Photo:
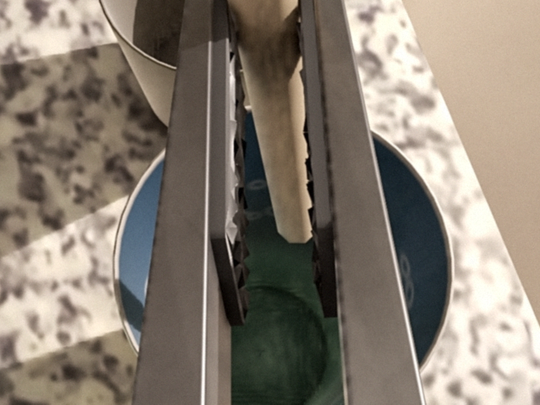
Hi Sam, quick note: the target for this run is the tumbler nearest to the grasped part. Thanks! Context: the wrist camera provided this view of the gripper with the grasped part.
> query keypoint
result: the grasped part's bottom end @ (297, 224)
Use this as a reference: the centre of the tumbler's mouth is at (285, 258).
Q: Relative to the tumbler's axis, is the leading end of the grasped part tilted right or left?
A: Right

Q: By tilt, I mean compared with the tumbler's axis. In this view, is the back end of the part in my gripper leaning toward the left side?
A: Yes

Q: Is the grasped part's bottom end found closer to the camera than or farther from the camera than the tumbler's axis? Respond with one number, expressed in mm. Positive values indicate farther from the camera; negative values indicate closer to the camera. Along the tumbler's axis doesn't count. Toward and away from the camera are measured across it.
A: +9.4

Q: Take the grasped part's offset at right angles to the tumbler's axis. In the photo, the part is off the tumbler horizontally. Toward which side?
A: The right side

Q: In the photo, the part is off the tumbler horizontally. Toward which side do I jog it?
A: The left side

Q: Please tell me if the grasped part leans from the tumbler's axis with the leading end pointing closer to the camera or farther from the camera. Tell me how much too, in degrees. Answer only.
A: Farther, 2°
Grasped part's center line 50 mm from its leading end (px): (287, 159)
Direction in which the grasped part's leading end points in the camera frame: [0.05, 0.41, 0.91]
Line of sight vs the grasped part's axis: 17°
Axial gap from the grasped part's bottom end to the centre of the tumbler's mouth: 1.7 mm
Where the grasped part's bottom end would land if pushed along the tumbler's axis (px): (296, 226)
